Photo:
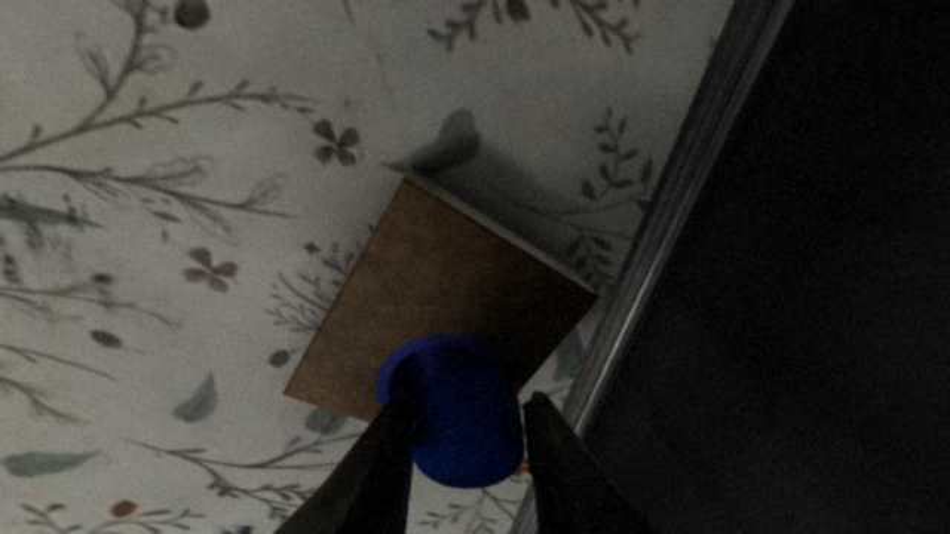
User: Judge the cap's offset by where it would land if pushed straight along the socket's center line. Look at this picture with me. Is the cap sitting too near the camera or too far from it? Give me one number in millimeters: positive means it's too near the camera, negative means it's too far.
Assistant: -3.4 mm
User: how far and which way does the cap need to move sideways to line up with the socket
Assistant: 8.2 mm left
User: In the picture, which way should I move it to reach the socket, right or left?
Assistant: left
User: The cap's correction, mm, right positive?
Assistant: -8.2 mm
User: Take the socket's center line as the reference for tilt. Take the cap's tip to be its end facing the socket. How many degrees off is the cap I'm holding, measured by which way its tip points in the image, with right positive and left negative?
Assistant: 7°
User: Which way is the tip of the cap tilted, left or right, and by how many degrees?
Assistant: Right, 7 degrees
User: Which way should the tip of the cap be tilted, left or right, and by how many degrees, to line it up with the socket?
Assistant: Left, 7 degrees
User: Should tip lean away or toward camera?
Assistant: away
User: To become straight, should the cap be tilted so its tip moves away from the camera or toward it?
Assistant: It should be tilted so its tip moves away from the camera.
